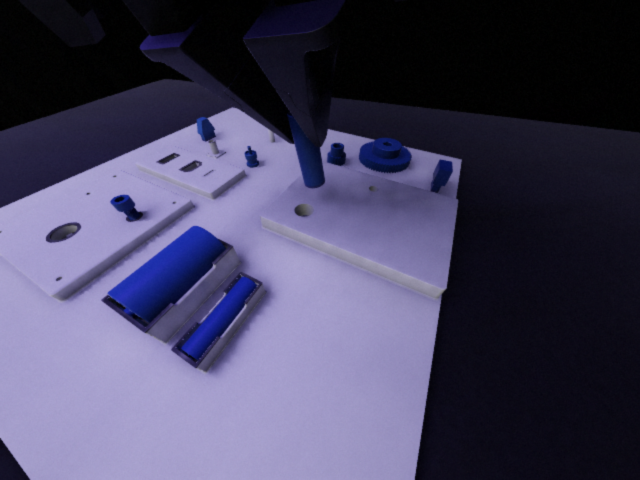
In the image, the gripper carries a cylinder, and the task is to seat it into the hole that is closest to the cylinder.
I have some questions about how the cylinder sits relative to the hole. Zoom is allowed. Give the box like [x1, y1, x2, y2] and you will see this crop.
[250, 130, 370, 250]
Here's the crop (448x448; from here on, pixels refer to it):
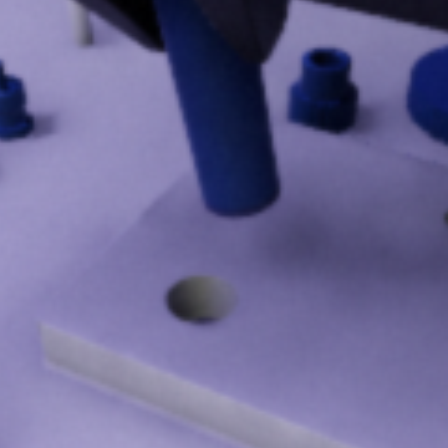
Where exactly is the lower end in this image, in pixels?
(241, 195)
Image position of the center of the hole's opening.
(202, 298)
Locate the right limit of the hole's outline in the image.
(238, 297)
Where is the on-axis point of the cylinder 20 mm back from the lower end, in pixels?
(223, 104)
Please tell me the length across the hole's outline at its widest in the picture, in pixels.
72
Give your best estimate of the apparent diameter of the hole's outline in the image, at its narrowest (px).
48
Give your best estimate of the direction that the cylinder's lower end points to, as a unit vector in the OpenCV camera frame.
[0.15, 0.64, 0.75]
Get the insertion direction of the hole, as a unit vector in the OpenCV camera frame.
[-0.01, 0.65, 0.76]
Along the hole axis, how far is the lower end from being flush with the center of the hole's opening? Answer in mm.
28.4 mm
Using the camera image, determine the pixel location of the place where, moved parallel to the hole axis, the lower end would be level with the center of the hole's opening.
(242, 300)
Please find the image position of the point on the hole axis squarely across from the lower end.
(196, 193)
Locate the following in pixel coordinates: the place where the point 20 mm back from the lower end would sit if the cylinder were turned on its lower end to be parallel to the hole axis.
(241, 103)
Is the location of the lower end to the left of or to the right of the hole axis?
right
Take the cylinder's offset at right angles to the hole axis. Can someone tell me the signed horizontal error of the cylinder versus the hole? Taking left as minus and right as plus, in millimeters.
+9.3 mm
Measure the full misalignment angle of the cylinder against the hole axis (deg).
9
